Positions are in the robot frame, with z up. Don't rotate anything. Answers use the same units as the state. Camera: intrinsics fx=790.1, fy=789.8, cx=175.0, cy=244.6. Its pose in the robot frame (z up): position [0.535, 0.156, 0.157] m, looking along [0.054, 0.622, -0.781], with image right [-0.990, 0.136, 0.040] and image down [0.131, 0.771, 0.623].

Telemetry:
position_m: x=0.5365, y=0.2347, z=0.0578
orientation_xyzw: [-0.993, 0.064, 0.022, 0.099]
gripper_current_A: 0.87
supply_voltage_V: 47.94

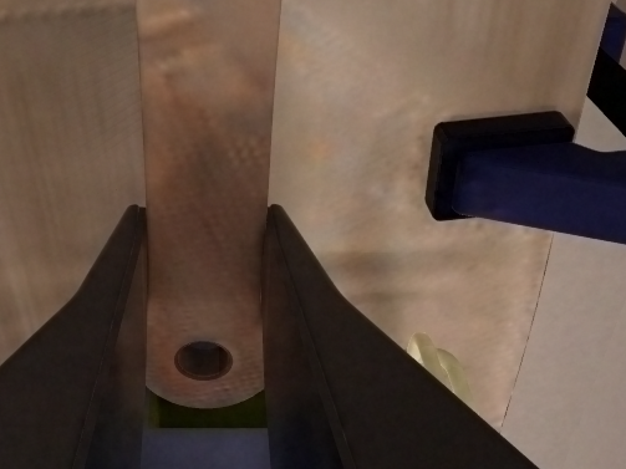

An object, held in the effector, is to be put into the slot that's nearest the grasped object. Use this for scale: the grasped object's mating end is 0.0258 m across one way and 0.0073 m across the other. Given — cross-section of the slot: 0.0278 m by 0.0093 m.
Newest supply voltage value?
47.94 V

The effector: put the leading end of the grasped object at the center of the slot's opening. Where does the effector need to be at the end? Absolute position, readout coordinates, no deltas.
x=0.5327, y=0.2423, z=0.0556
